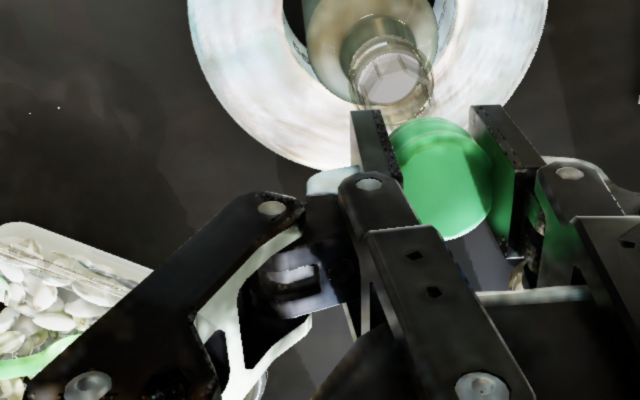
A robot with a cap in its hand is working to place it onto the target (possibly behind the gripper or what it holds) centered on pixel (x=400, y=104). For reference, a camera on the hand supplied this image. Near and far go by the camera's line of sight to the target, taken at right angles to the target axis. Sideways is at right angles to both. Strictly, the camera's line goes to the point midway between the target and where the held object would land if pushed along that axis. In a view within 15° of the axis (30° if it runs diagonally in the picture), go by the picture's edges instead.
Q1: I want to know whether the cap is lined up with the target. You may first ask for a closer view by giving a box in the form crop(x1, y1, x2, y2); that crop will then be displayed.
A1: crop(270, 30, 510, 270)
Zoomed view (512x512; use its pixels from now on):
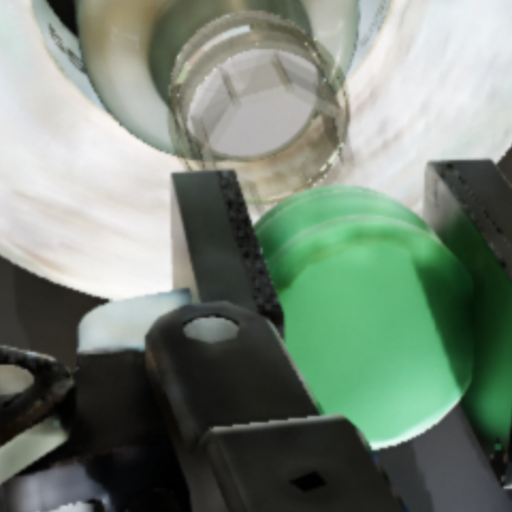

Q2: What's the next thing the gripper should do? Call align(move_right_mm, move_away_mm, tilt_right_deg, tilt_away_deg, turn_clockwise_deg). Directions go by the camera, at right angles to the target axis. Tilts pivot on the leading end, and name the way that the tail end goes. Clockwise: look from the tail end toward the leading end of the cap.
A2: align(0.3, -6.6, -3, 6, 0)
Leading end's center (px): [333, 289]
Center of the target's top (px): [278, 159]
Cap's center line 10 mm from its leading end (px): [351, 318]
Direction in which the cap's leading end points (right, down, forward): [-0.05, -0.36, 0.93]
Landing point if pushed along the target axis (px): [295, 203]
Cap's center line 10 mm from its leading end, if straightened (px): [350, 327]
